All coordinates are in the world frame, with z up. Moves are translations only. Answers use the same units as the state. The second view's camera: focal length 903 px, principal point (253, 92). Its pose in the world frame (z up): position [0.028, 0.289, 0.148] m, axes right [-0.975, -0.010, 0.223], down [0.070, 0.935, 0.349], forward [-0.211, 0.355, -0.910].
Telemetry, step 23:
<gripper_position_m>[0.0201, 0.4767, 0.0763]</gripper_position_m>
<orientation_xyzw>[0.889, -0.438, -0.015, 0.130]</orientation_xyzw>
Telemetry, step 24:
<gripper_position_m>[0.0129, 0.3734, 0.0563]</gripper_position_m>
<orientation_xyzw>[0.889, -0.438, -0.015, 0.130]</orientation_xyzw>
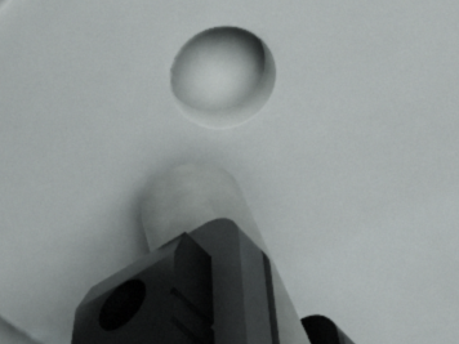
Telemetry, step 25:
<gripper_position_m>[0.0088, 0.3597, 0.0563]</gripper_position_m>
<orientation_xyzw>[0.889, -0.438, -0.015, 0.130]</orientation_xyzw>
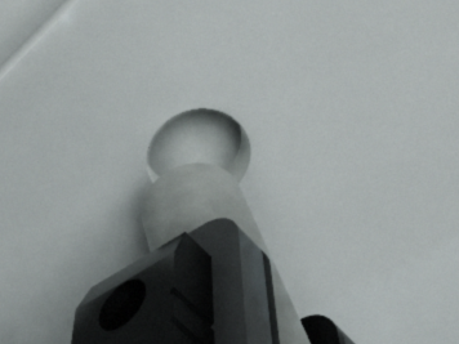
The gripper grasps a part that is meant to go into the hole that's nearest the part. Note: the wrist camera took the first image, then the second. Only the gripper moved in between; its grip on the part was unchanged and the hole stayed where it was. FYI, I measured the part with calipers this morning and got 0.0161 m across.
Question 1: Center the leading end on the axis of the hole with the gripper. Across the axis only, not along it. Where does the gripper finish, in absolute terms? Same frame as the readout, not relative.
[0.0061, 0.3558, 0.0563]

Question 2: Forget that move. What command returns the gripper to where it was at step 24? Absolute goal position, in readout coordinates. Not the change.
[0.0129, 0.3734, 0.0563]
